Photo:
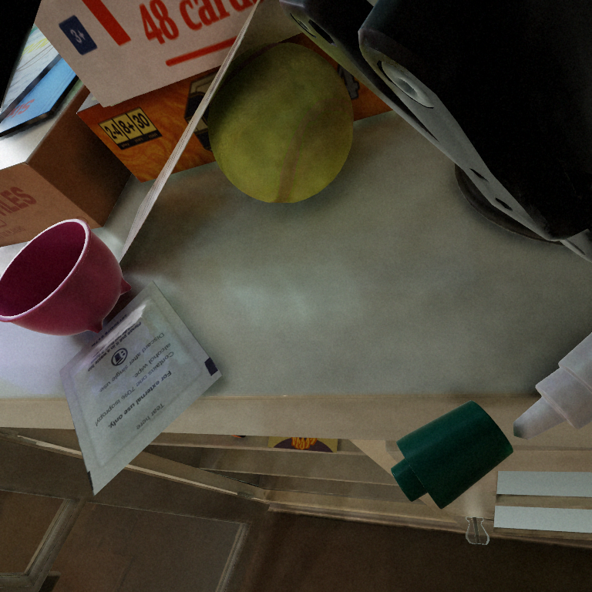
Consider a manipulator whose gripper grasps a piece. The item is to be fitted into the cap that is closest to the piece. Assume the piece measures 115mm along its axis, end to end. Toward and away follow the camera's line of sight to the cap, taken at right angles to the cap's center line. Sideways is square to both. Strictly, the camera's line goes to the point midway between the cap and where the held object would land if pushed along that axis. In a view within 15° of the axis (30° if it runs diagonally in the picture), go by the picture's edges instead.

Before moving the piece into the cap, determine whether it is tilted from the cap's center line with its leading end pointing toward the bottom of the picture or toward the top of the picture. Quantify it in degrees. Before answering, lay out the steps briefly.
Leading end at (513,435)
10 mm back along its center line: (547,412)
If it were straight, that would be at (547,413)
The difference has a component of 1.0 px toward the top of the picture
At about 4.74 px/mm, that's 1.0 / 4.74 = 0.2 mm
Its rear end leans asin(0.2 / 10) = 1° that way, so its leading end points toward the bottom of the picture
=> down, 1 deg
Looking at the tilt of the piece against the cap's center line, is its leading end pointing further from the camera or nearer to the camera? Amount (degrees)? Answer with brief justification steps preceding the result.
Leading end at (513,435)
10 mm back along its center line: (547,412)
If it were straight, that would be at (547,413)
The difference has a component of 2.5 px nearer to the camera
At about 1.11 px/mm, that's 2.5 / 1.11 = 2.3 mm
Its rear end leans asin(2.3 / 10) = 13° that way, so its leading end points further from the camera
=> further, 13 deg
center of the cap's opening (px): (491,425)
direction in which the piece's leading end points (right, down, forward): [-0.72, 0.66, 0.22]
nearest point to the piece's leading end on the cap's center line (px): (500,418)
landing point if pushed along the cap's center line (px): (504,442)
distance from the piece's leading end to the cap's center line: 4.9 mm
